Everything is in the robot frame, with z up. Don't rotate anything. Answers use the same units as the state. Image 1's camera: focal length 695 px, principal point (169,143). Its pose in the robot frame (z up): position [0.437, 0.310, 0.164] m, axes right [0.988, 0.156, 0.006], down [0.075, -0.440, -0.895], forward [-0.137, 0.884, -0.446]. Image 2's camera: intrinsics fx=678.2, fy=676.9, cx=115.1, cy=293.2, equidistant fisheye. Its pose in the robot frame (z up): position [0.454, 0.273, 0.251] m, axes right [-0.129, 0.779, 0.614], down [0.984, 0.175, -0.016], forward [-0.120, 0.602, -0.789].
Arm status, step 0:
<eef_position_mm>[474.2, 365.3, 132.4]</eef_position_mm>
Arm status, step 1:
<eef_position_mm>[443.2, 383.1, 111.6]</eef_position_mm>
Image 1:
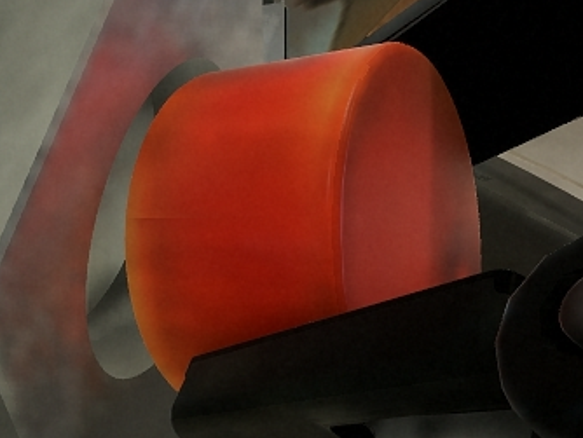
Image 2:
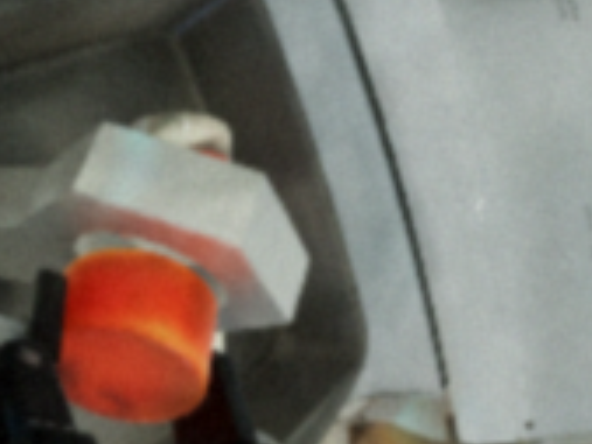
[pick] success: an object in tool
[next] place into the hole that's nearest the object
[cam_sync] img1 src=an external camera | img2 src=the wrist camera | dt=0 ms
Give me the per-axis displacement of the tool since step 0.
[-31.0, 17.8, -20.8]
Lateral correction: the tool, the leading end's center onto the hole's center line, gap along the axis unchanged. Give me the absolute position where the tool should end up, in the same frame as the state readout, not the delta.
[443.4, 383.6, 111.3]
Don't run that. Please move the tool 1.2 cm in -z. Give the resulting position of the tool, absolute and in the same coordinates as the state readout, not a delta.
[443.2, 383.1, 99.6]
